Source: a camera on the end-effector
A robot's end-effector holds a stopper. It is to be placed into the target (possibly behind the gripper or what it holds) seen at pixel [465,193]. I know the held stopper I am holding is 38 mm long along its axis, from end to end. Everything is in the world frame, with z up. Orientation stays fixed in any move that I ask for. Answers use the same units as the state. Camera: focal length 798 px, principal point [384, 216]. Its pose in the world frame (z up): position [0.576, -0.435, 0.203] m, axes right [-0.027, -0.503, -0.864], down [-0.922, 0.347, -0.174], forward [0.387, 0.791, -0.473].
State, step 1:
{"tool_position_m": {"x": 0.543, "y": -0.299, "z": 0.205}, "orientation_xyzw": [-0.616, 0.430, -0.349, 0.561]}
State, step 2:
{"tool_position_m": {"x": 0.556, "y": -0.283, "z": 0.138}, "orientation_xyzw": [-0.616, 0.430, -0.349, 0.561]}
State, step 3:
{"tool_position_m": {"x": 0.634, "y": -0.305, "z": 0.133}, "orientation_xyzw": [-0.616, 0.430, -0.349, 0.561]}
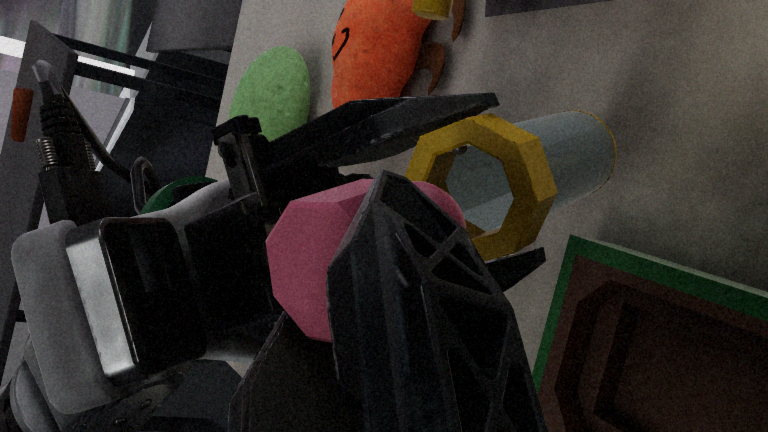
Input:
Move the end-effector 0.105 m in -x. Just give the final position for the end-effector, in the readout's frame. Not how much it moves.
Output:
{"x": 0.529, "y": -0.305, "z": 0.133}
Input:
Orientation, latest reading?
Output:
[-0.616, 0.430, -0.349, 0.561]
